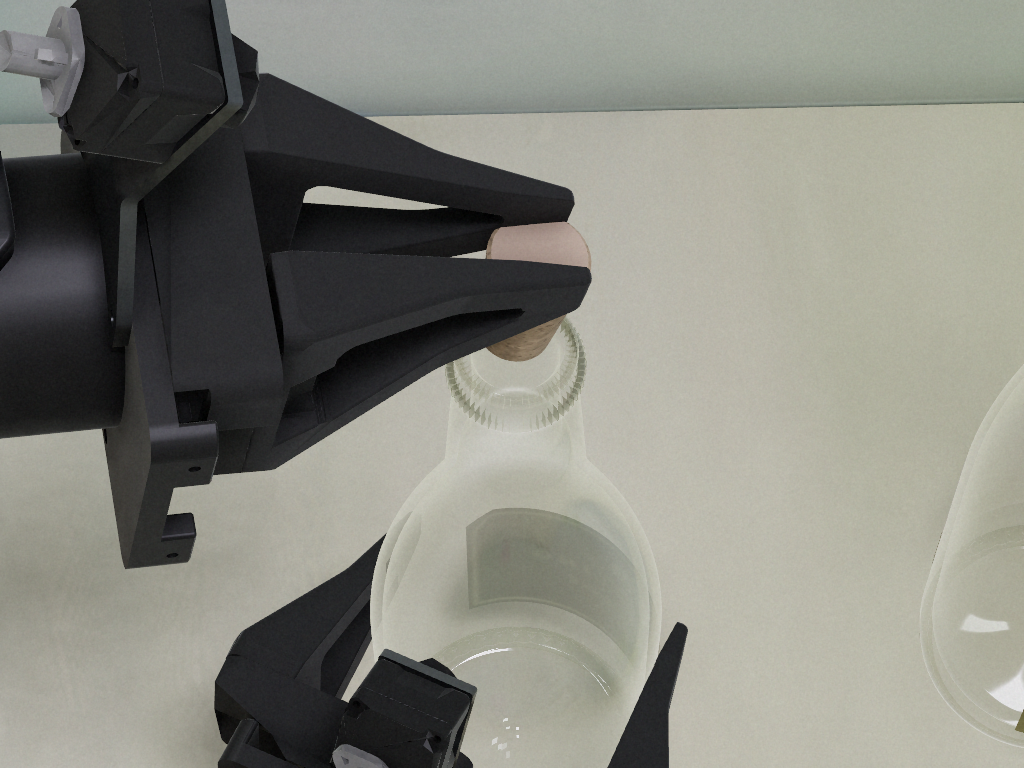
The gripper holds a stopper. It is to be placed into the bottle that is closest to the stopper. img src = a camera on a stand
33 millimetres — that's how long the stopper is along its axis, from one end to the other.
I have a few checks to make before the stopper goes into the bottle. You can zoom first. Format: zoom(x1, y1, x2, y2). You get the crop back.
zoom(400, 260, 600, 460)
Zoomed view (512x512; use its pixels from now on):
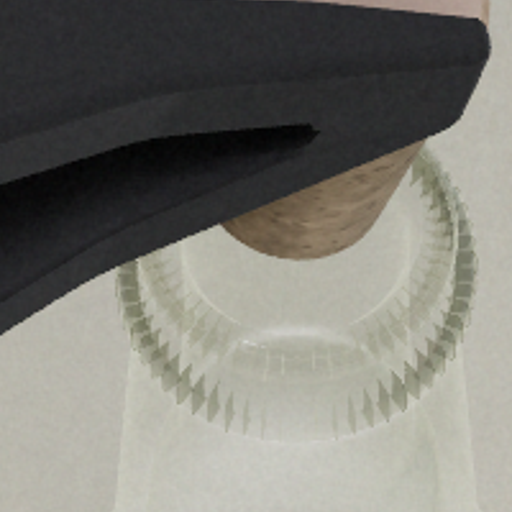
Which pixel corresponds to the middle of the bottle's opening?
(295, 217)
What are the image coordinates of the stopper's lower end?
(290, 179)
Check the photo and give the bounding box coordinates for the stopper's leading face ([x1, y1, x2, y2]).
[193, 93, 386, 265]
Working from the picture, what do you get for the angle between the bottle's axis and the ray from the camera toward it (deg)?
25
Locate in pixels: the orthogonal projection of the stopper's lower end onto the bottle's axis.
(295, 195)
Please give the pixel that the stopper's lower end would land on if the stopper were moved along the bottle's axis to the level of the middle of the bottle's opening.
(290, 201)
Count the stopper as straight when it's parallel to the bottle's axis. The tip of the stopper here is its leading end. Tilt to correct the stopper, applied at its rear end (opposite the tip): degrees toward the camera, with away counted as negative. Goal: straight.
3°
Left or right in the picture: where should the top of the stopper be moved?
Left
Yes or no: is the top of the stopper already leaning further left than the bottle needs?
no
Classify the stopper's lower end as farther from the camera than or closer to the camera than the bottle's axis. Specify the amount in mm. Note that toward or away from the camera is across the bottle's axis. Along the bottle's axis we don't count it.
1.5 mm farther
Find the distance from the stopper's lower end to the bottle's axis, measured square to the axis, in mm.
1.6
